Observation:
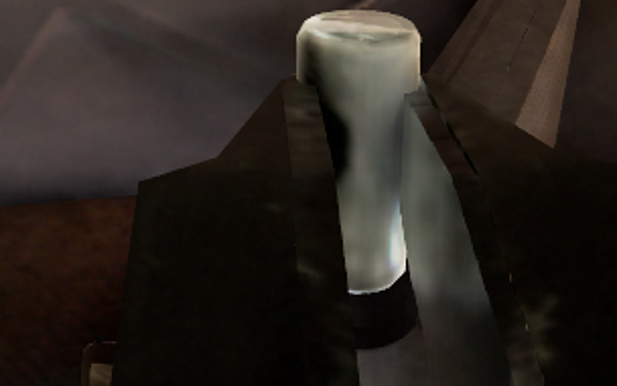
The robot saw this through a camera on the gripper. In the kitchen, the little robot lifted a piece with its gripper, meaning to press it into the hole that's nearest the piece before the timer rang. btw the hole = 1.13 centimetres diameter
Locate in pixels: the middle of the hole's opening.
x=359, y=294
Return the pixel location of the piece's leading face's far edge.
x=355, y=251
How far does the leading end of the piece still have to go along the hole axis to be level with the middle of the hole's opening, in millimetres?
2.9 mm
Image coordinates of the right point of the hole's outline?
x=425, y=297
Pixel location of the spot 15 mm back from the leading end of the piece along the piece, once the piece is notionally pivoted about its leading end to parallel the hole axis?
x=358, y=160
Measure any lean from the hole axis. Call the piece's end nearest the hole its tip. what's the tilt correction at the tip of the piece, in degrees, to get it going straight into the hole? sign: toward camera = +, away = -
-27°
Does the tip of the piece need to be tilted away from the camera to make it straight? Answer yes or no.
yes
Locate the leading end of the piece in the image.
x=353, y=273
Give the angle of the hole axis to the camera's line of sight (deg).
36°
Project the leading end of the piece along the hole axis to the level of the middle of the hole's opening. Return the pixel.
x=352, y=293
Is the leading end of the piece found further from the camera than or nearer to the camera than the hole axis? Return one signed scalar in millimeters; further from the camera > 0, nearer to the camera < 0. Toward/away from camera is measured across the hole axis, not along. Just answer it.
0.0
